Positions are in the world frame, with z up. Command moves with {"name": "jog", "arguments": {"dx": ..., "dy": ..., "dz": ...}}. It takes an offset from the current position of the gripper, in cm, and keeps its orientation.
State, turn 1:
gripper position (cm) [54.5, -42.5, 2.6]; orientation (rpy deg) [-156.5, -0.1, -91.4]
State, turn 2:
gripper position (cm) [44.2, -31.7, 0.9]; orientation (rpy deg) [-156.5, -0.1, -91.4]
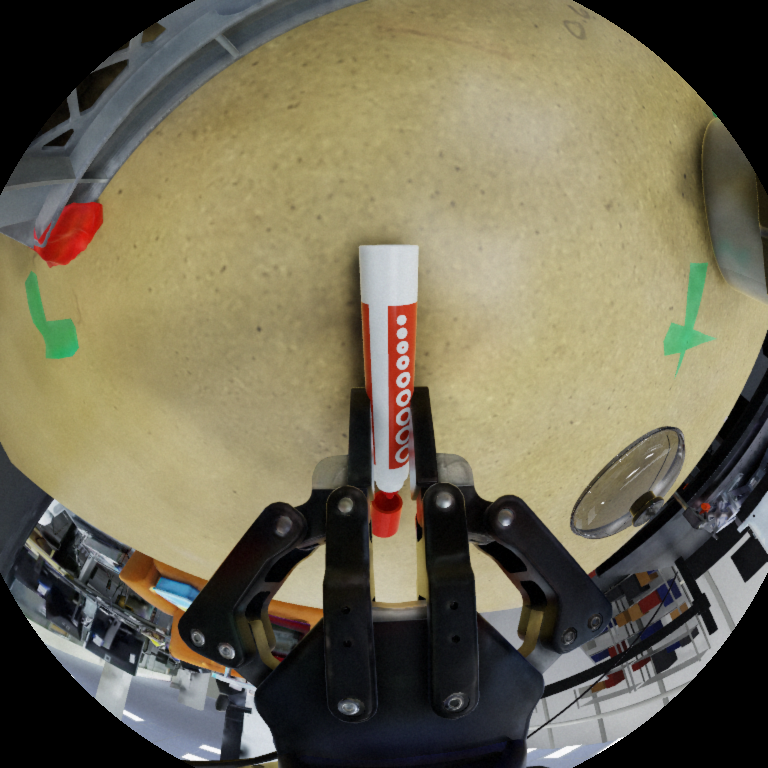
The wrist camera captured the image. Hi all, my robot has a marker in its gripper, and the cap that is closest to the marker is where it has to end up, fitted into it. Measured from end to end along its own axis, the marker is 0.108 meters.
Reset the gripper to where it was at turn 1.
{"name": "jog", "arguments": {"dx": 10.3, "dy": -10.8, "dz": 1.7}}
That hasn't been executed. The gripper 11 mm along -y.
{"name": "jog", "arguments": {"dx": 0.0, "dy": -1.1, "dz": 0.0}}
